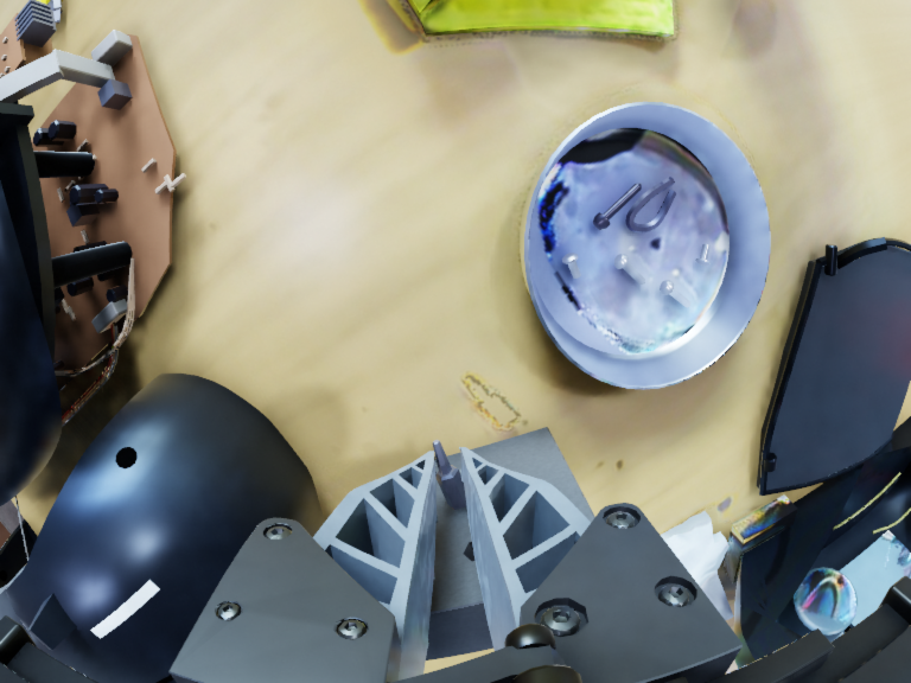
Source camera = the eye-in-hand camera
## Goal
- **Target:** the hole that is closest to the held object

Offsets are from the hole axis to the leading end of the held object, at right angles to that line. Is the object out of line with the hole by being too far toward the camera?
No
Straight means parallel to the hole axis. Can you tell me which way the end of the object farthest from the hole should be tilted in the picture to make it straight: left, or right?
Right
